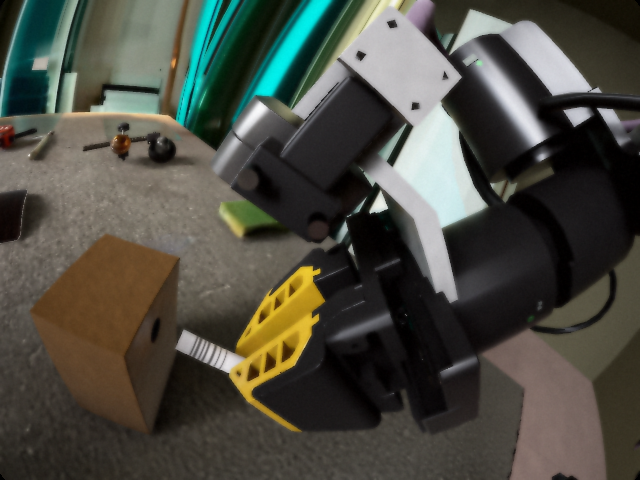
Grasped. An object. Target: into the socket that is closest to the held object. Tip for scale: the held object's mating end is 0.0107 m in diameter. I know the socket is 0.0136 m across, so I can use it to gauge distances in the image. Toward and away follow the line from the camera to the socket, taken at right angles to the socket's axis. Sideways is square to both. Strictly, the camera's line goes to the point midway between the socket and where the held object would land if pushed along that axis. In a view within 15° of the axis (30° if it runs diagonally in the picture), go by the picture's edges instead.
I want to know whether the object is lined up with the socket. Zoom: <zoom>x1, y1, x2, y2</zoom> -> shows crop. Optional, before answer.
<zoom>140, 280, 270, 410</zoom>
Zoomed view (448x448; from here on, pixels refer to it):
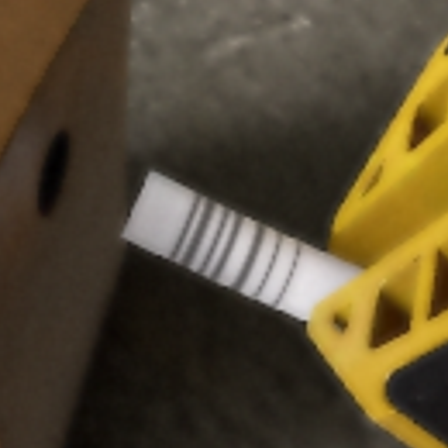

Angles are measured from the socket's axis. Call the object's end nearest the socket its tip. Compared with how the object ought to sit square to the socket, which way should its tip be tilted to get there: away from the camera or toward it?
Away from the camera

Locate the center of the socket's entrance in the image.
(53, 173)

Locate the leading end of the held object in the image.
(136, 203)

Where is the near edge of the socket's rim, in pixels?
(41, 169)

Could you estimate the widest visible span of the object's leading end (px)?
72

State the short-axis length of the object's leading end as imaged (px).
1

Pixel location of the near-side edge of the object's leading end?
(135, 204)

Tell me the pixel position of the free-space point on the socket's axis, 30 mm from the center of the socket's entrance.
(248, 230)

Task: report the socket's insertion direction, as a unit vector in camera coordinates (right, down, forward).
[-0.94, -0.26, -0.23]

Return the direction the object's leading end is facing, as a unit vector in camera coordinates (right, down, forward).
[-0.83, -0.48, -0.28]

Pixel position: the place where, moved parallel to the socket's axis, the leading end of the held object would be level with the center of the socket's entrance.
(53, 176)

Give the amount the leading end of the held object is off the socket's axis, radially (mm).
0.8
